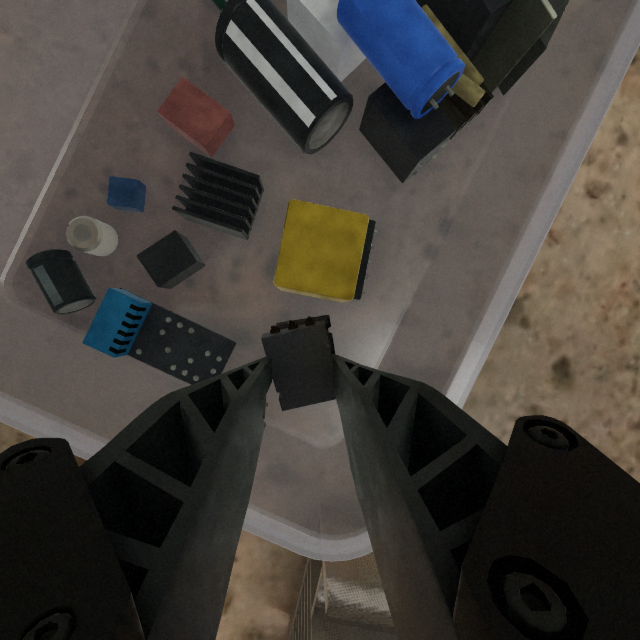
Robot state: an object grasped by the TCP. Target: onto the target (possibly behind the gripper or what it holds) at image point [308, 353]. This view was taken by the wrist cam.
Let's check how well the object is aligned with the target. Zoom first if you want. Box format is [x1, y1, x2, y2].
[210, 250, 380, 420]
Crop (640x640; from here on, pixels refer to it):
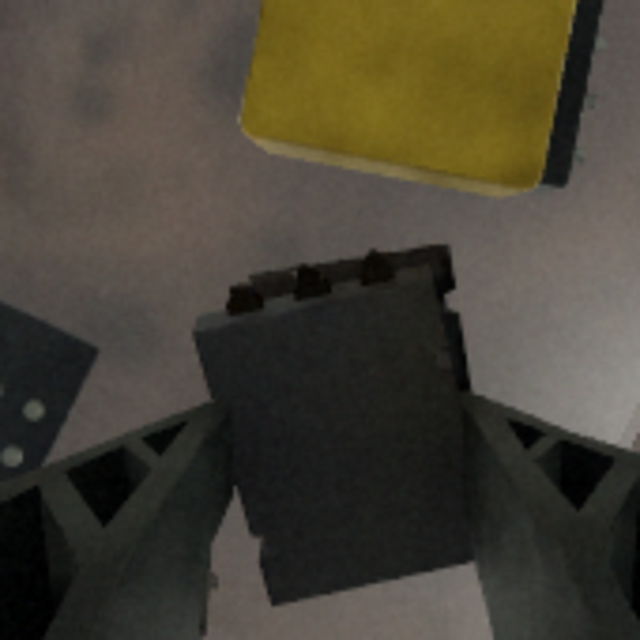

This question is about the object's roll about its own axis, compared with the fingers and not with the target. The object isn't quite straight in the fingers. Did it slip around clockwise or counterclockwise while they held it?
It slipped around counterclockwise, 12 degrees.

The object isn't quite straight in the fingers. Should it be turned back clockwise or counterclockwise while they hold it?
It should be turned back clockwise, 12 degrees.

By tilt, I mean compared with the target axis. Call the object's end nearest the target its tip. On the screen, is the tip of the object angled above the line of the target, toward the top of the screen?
Yes

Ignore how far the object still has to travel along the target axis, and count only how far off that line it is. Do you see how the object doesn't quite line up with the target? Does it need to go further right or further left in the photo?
It needs to go further right.

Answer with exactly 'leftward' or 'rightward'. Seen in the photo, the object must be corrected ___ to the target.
rightward

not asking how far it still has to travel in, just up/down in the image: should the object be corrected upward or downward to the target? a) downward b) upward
b

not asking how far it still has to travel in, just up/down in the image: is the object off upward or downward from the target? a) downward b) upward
a
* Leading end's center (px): [349, 425]
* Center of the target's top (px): [369, 389]
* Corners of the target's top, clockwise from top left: [246, 272], [450, 241], [491, 504], [288, 537]
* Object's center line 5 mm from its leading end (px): [349, 451]
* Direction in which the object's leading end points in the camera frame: [-0.05, -0.28, 0.96]
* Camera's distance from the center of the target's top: 11.4 cm

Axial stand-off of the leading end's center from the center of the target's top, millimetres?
Can't tell exactly from nearly end-on: roughly 7 to 19 mm. A side view would help.
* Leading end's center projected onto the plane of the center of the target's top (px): [350, 405]
